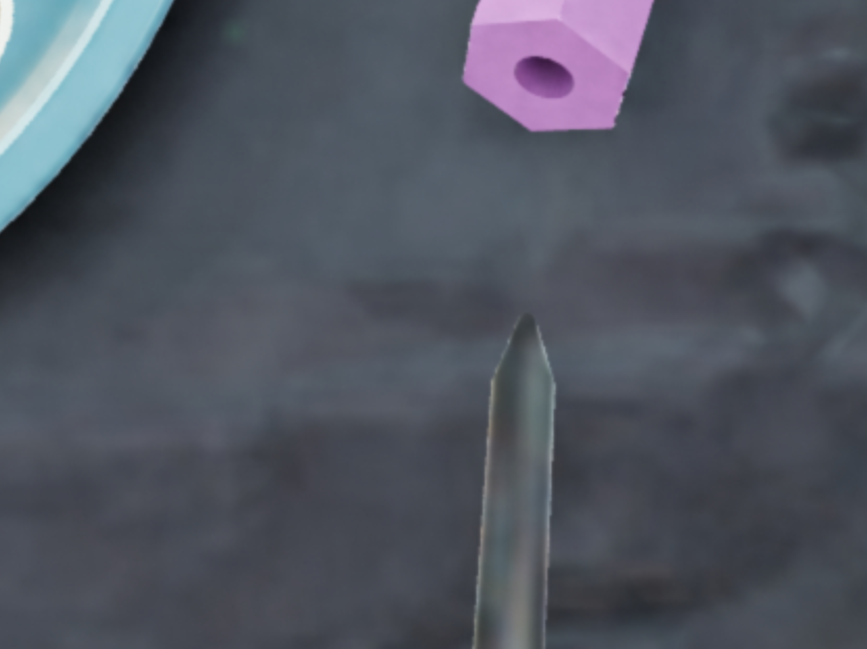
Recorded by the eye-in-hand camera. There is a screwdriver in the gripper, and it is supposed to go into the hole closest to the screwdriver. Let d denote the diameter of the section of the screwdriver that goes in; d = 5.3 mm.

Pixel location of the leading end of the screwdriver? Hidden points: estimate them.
(526, 318)

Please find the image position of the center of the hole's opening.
(543, 77)

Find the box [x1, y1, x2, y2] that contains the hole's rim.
[513, 56, 574, 98]

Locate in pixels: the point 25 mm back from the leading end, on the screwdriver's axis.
(512, 576)

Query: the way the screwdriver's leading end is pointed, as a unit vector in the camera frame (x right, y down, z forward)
[0.04, -0.80, 0.61]

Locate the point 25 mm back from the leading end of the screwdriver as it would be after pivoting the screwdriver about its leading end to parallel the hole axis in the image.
(443, 580)

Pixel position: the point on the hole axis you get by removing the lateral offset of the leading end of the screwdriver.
(460, 320)

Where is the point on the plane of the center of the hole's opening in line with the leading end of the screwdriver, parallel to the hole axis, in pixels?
(606, 69)

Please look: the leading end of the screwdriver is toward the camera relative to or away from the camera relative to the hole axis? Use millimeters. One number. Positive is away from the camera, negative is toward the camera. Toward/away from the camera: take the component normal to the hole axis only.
-4.3

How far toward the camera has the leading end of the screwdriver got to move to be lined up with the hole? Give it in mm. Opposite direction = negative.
-4.3

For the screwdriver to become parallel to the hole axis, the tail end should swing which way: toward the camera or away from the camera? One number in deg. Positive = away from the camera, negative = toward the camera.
9
